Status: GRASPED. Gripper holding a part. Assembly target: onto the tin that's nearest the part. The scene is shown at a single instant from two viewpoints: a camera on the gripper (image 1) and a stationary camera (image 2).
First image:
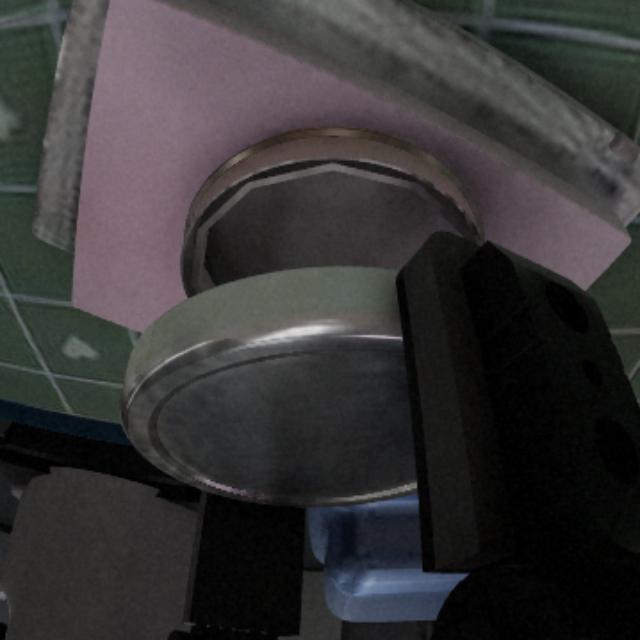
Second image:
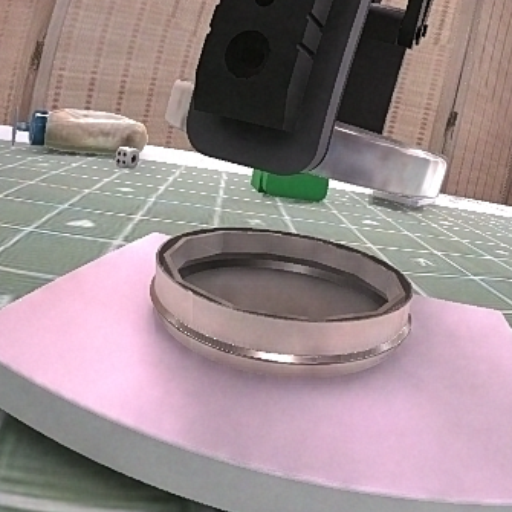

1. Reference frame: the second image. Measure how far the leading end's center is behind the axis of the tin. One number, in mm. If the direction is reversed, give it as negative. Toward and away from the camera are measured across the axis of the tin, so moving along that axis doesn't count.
1
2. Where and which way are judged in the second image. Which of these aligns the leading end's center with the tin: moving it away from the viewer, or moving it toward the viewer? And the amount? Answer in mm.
toward, 1 mm
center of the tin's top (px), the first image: x=332, y=290
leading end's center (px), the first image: x=326, y=401
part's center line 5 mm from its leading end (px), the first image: x=327, y=427
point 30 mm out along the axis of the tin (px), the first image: x=327, y=417
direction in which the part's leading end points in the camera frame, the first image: [0.01, -0.64, 0.77]
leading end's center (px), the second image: x=302, y=152
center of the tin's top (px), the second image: x=285, y=263
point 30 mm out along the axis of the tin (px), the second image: x=307, y=140
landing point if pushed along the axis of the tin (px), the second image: x=284, y=262
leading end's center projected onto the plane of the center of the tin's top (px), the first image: x=331, y=288
